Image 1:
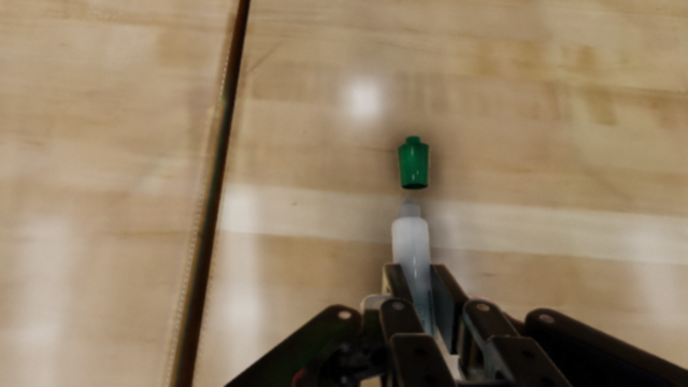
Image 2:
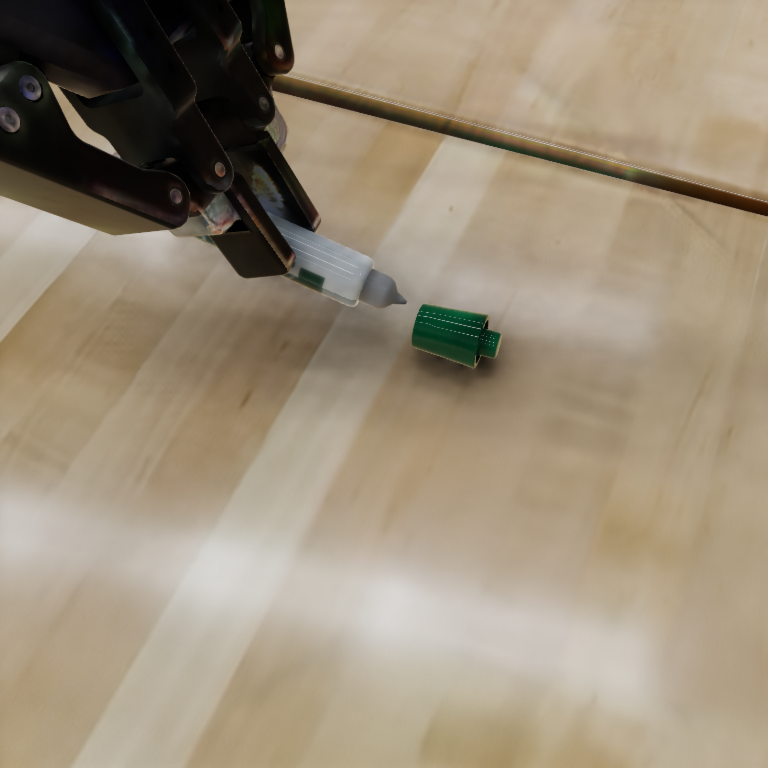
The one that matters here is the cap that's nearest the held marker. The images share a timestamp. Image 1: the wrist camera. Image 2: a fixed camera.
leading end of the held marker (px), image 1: (407, 195)
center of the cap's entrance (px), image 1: (414, 186)
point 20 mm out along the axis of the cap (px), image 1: (415, 223)
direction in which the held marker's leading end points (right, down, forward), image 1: [0.02, -0.89, 0.45]
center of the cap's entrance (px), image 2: (418, 325)
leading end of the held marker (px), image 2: (406, 302)
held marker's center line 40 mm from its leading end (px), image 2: (296, 254)
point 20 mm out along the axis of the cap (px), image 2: (362, 310)
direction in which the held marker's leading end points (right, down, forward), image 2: [0.91, 0.41, -0.01]
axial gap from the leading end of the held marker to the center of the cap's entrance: 5.8 mm
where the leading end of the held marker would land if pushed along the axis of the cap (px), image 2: (423, 307)
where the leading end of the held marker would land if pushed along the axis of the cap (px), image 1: (407, 184)
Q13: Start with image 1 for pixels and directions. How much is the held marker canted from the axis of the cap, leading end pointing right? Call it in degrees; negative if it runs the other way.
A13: -2
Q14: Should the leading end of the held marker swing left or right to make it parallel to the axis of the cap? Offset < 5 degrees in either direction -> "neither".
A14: neither
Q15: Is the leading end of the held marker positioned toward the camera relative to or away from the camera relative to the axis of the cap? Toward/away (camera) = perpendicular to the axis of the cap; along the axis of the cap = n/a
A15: toward
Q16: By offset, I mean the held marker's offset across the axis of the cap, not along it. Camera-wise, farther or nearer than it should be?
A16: Nearer
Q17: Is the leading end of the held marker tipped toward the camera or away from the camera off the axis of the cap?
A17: away
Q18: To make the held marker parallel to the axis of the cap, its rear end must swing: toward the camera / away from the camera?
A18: away
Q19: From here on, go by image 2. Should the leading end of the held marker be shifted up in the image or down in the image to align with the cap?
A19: down
